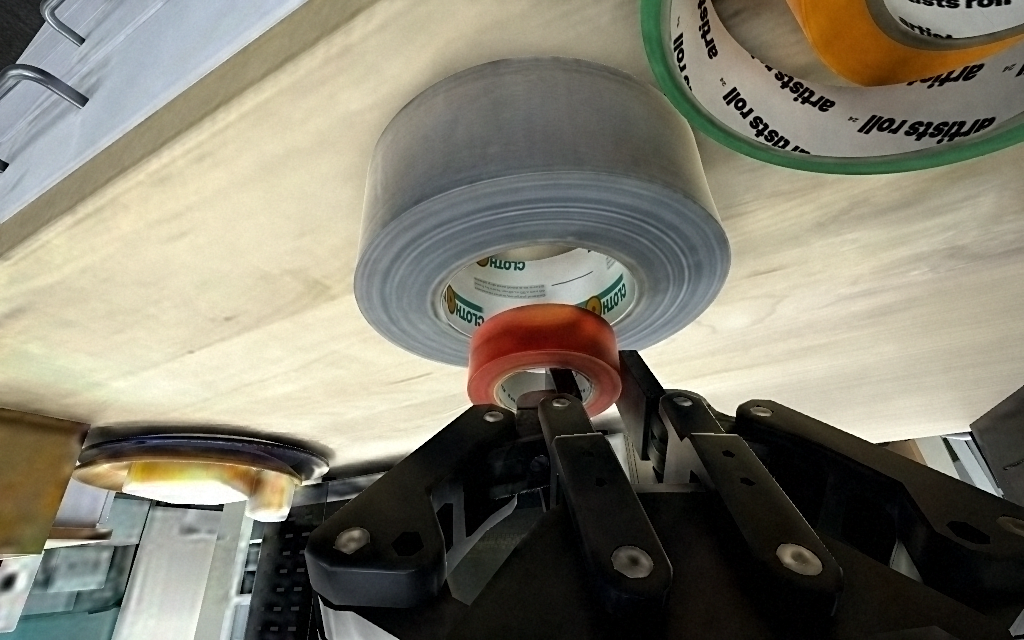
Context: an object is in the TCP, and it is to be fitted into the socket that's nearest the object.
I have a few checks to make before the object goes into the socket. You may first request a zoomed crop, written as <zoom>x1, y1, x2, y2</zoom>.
<zoom>360, 180, 730, 550</zoom>
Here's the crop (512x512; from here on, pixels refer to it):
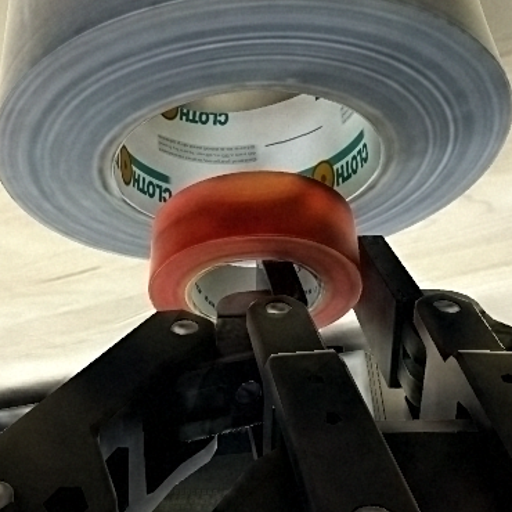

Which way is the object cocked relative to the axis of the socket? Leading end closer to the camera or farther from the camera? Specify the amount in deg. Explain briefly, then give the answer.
If it were straight, the object would be seen about 66° from end-on
It's seen about 55° from end-on
Its tail end leans 66 - 55 = 11° closer to the camera, so its leading end points farther from the camera
So: 11° farther

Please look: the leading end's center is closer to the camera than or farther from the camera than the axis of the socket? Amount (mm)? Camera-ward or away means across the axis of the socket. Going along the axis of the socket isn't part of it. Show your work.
Leading end at [253, 234], socket at [246, 172]
Gap along the axis ≈ 18.5 mm
Pushed straight in, it lands at [248, 174]
Its miss has a component of 1.5 px farther from the camera
Scale that way ≈ 1.76 px/mm
Offset = 1.5 / 1.76 = 0.9 mm
So: 0.9 mm farther

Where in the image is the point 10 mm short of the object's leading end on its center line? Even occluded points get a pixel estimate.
[255, 265]

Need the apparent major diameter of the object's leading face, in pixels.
202

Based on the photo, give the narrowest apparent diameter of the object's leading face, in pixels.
115

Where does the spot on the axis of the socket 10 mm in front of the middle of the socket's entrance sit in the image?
[249, 204]

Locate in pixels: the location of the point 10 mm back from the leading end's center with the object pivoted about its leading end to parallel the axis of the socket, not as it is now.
[255, 268]
